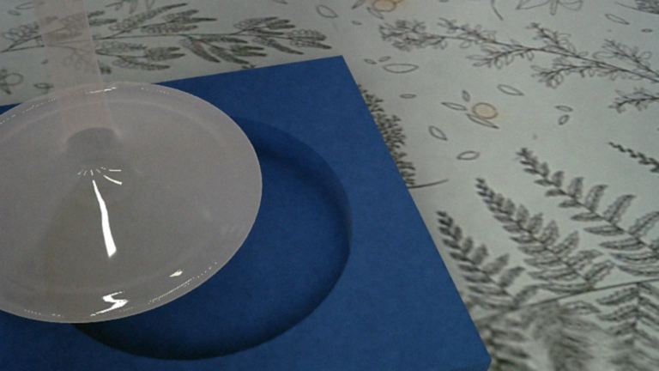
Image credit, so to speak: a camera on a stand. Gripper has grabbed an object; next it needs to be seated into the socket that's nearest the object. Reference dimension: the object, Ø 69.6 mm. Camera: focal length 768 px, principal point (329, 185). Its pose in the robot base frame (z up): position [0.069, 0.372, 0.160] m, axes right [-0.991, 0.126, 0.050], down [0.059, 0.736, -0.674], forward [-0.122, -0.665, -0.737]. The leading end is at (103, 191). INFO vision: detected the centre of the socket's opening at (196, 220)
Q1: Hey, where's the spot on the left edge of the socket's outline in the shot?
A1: (33, 251)

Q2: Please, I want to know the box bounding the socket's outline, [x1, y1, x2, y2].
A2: [33, 114, 352, 360]

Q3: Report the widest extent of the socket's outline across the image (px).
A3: 321 px

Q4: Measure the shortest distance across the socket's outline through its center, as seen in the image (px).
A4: 243 px

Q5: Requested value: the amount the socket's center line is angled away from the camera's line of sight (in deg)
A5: 40.2°

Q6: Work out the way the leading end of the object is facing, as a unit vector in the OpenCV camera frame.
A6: [-0.05, 0.68, 0.73]

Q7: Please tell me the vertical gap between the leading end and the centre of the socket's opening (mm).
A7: 6.1 mm

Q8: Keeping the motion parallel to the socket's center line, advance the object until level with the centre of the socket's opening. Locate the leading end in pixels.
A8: (108, 208)

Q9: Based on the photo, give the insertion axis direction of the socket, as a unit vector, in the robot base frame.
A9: [0.00, 0.00, -1.00]

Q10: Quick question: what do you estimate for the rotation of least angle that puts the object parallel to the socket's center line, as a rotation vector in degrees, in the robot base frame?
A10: [0, 0, 0]

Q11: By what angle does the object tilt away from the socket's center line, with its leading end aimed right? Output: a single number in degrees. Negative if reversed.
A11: -0.2

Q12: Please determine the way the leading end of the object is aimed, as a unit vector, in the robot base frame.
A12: [0.00, 0.01, -1.00]

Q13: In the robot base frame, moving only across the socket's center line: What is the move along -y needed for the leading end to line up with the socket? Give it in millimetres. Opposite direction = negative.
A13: -5.1

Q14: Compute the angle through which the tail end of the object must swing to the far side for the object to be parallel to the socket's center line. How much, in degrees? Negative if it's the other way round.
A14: -0.3

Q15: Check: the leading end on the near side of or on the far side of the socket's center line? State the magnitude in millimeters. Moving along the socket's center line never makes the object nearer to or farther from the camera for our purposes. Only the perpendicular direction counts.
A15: far side, 8.2 mm

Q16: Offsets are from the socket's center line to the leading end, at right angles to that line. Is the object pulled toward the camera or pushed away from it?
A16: pushed
